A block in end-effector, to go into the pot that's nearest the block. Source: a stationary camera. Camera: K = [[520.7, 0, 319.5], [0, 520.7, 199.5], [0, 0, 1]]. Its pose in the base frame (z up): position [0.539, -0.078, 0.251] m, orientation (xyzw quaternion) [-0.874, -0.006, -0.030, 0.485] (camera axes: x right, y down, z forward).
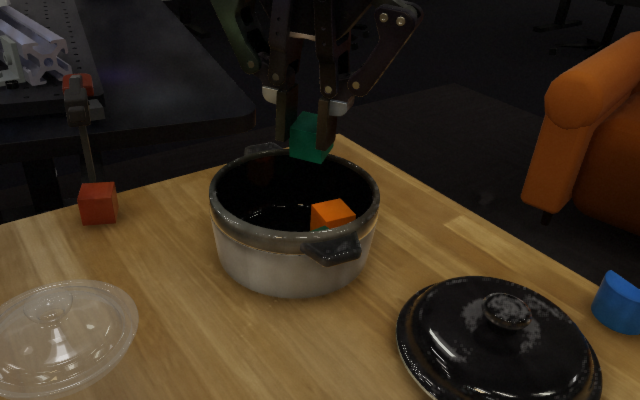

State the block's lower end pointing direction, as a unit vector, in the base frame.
[0.05, 0.13, -0.99]
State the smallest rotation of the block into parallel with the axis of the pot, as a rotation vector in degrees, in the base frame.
[-7, 3, 0]
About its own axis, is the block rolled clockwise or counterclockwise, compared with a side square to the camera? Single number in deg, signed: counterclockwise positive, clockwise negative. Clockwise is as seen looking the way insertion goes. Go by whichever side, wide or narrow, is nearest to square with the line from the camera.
-23
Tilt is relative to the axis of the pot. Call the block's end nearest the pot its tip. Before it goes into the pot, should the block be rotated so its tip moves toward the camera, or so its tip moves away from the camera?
It should be rotated so its tip moves toward the camera.
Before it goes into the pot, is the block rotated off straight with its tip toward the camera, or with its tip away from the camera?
It's rotated with its tip away from the camera.
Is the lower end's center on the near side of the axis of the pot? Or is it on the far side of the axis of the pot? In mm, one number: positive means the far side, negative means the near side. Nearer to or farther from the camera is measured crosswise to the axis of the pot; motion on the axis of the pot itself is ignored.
22.1
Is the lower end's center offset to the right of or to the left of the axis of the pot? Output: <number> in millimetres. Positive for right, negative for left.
10.7
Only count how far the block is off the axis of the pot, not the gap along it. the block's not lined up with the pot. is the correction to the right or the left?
to the left
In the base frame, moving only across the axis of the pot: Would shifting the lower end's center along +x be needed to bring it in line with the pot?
No
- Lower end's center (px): [311, 151]
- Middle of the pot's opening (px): [295, 185]
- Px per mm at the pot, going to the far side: 0.7
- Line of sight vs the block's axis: 56 deg
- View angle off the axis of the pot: 60 deg
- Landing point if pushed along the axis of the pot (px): [310, 172]
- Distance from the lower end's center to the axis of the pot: 24.6 mm
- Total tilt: 8 deg
